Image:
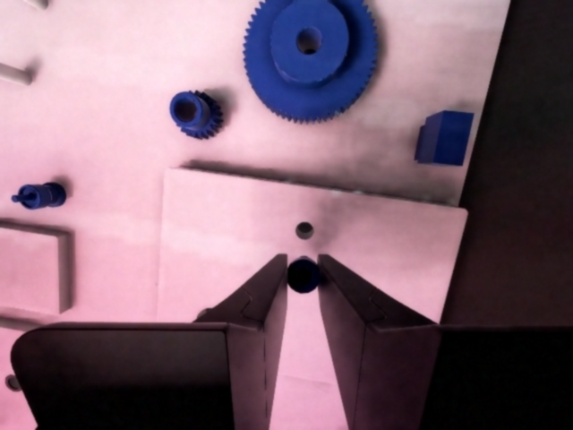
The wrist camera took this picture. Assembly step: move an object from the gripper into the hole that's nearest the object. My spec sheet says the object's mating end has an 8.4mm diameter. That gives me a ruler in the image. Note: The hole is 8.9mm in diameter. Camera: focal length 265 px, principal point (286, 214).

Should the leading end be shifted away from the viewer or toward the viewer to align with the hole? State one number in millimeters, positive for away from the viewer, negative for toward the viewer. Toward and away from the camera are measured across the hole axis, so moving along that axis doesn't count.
-14.2
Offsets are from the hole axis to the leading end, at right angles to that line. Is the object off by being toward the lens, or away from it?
Away from the lens, 14.2 mm.
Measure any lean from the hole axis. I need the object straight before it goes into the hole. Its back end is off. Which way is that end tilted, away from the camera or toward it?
Toward the camera.
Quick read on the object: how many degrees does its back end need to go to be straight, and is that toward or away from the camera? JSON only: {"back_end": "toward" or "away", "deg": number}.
{"back_end": "away", "deg": 12}
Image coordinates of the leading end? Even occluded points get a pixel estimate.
(303, 264)
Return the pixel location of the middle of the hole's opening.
(304, 230)
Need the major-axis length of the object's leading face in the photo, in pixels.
18 px
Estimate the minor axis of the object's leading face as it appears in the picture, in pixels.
17 px
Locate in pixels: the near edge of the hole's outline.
(305, 222)
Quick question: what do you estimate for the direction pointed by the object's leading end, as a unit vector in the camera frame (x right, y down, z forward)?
[0.07, 0.04, 1.00]
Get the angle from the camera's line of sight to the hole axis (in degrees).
13°
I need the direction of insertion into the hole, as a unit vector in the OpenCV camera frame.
[0.08, -0.17, 0.98]
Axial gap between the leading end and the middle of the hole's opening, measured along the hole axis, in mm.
Unclear when looking along the axis: probably 0 to 13 mm. A side view would help.
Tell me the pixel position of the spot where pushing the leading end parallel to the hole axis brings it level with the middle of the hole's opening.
(304, 257)
